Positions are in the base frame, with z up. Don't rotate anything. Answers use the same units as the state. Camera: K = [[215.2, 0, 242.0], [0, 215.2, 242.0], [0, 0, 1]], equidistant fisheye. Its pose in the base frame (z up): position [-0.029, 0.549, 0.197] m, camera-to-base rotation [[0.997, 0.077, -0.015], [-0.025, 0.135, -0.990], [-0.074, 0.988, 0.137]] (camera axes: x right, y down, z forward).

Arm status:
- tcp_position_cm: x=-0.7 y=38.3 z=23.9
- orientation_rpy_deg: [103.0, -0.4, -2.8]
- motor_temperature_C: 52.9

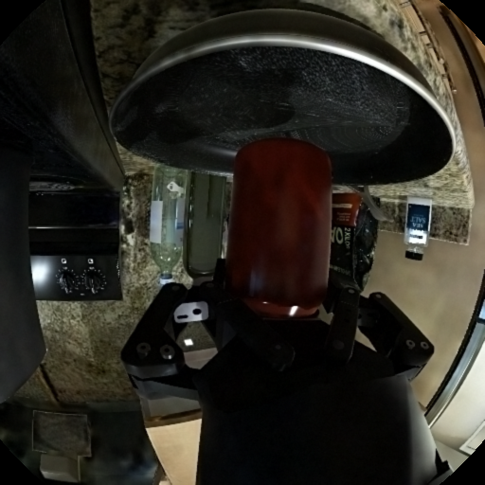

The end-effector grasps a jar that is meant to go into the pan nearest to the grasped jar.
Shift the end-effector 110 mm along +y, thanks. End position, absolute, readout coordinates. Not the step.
x=-0.7 y=49.3 z=23.9

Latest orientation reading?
[103.0, -0.4, -2.8]
